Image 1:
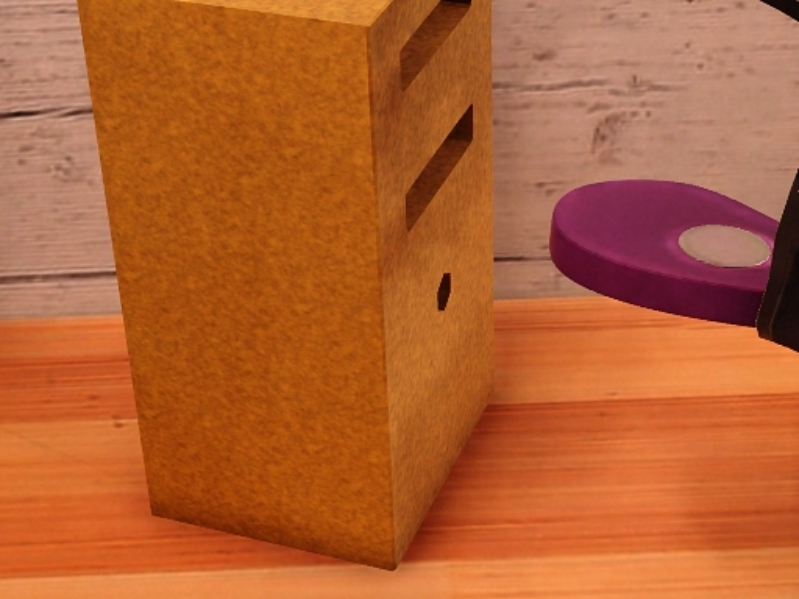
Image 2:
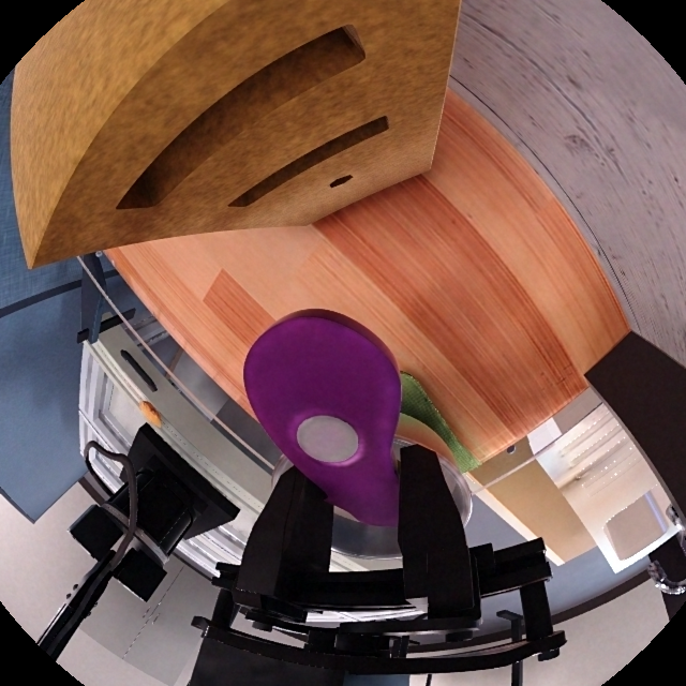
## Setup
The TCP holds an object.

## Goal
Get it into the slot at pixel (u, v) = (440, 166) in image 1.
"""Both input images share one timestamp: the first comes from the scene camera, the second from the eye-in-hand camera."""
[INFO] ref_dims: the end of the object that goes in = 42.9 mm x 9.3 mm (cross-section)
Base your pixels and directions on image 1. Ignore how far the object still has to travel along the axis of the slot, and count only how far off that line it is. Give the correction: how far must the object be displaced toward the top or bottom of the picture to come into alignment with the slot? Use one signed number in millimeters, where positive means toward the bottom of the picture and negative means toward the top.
-7.2 mm
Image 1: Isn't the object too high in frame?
No
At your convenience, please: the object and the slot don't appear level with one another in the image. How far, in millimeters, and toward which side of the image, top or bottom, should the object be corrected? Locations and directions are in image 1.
Toward the top, 7.2 mm
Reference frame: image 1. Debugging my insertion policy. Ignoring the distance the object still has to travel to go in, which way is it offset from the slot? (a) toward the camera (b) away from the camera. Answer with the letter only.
a
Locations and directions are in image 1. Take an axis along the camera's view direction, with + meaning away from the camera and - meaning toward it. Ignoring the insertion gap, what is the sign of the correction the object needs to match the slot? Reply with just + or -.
+
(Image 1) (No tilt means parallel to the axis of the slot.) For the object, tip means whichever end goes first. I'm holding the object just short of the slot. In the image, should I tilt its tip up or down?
Down
